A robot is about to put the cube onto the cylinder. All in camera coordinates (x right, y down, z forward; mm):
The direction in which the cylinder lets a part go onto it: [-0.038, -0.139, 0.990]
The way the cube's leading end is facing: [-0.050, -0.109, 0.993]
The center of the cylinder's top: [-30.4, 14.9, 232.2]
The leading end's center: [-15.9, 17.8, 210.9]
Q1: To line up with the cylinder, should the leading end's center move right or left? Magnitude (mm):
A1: 14 mm left

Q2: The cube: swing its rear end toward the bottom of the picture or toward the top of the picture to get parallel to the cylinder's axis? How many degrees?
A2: 2 degrees down

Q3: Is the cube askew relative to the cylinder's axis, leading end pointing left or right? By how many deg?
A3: 1 degree left
